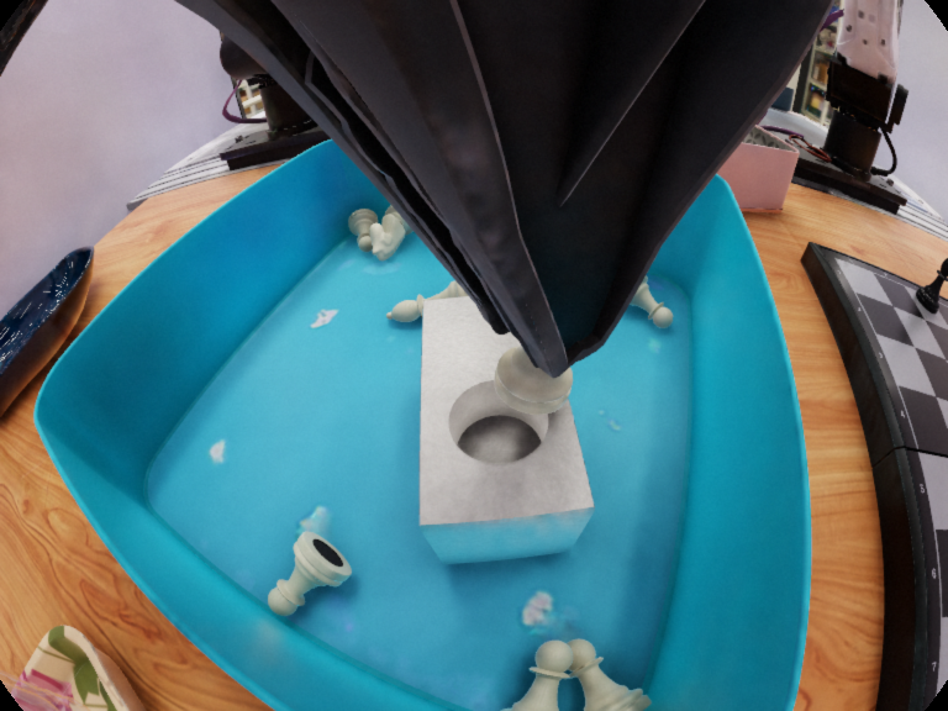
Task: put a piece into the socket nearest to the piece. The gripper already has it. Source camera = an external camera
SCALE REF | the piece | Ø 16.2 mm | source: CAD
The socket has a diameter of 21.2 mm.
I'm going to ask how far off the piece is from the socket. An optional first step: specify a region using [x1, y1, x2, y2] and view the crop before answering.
[350, 260, 640, 550]
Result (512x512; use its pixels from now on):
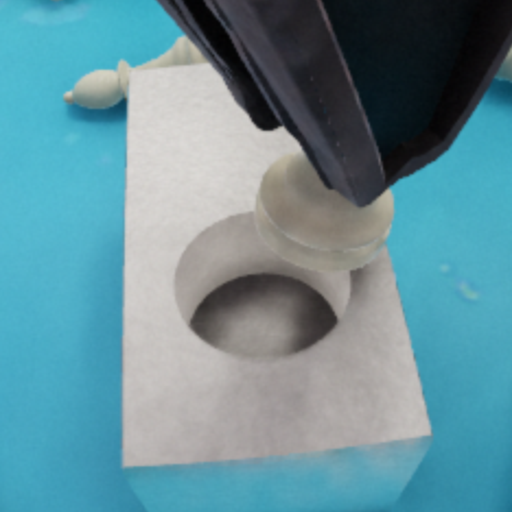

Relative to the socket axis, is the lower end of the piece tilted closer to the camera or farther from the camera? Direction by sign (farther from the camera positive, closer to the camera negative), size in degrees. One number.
-6

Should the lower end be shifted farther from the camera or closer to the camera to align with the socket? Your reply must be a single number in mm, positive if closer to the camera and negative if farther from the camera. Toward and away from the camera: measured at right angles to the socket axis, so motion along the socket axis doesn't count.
+6

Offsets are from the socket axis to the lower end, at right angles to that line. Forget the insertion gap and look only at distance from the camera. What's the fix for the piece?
Move it toward the camera.

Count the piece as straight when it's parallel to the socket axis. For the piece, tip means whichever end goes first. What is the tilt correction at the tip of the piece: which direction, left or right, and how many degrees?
Right, 9°

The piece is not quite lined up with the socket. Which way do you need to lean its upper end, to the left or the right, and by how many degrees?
To the left, 9°

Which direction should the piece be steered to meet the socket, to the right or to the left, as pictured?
It should be steered to the left.
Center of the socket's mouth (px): [262, 279]
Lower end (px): [320, 221]
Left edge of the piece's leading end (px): [253, 212]
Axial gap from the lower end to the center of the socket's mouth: 4 mm
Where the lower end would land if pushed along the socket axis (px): [319, 241]
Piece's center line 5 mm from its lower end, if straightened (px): [322, 194]
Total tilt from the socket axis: 11°
